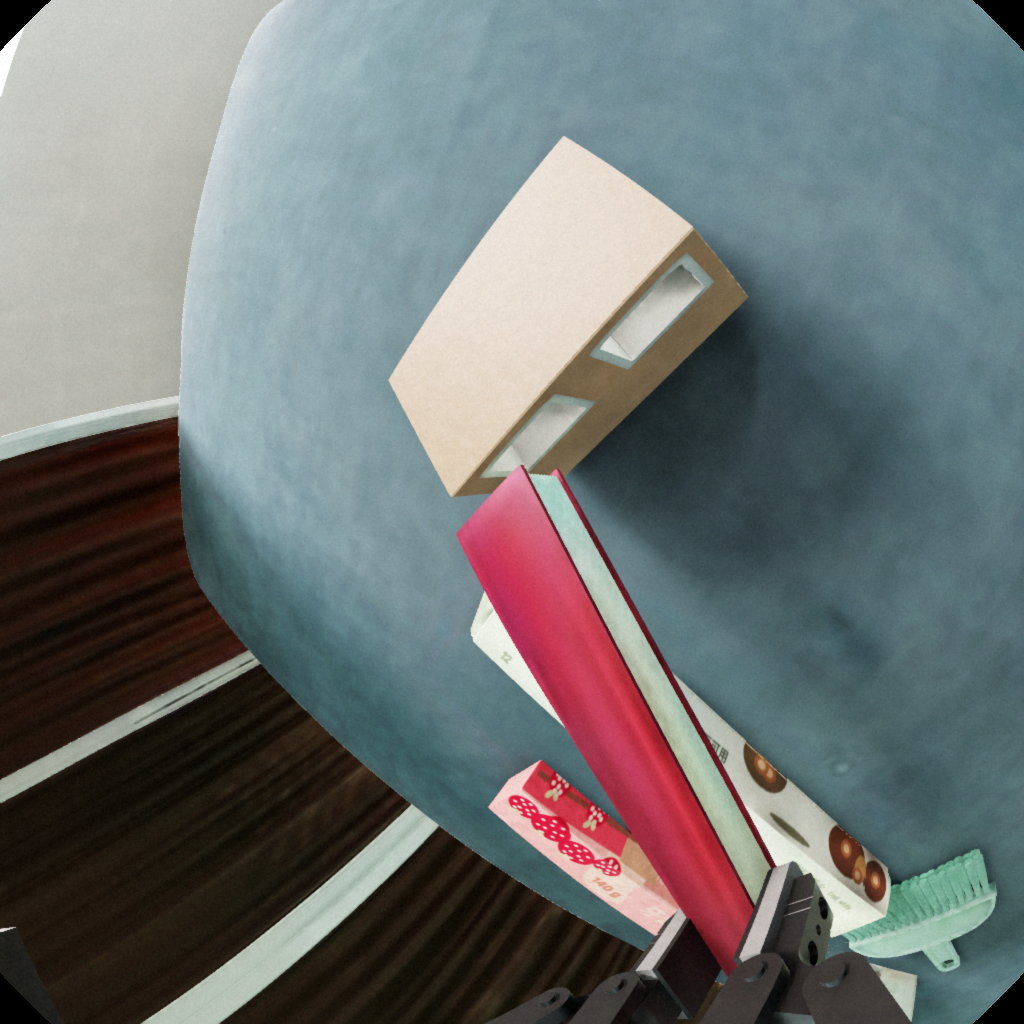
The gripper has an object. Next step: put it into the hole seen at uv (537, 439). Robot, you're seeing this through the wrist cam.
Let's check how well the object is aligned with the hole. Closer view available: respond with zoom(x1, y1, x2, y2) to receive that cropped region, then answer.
zoom(180, 330, 760, 910)
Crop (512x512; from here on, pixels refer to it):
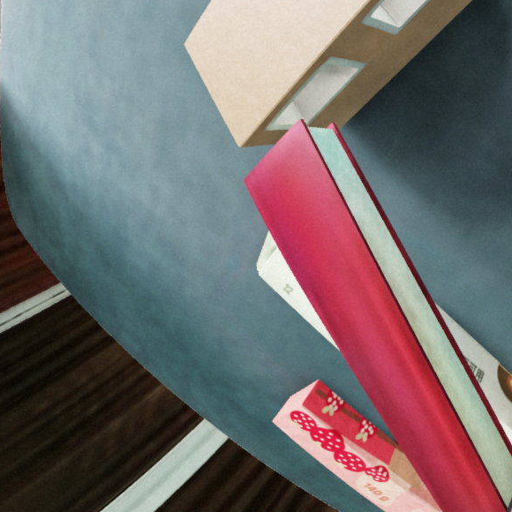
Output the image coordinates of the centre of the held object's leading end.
(288, 151)
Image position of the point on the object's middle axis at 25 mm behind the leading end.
(324, 212)
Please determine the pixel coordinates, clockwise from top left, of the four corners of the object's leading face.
(298, 117), (334, 121), (279, 178), (242, 180)
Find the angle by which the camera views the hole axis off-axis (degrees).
65
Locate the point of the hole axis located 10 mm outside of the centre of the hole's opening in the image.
(328, 116)
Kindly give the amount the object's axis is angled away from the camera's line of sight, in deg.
65
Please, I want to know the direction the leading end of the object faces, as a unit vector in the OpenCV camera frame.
[-0.47, -0.79, 0.40]
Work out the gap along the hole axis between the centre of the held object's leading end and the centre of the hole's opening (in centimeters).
1.86
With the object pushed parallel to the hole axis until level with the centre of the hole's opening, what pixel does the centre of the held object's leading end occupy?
(262, 109)
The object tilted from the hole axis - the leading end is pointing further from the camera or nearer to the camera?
further
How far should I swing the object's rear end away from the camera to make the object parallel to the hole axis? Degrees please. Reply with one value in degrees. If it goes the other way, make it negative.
5
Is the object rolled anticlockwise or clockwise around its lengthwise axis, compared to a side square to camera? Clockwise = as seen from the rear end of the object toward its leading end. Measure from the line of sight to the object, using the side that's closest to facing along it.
anticlockwise
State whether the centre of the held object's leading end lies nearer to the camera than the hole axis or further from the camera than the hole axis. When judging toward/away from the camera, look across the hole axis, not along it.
nearer
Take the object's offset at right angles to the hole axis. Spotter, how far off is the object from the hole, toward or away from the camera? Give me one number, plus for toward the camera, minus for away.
+14.5 mm
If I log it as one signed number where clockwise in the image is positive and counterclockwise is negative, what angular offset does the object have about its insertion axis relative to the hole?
3°
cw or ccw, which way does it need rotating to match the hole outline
ccw
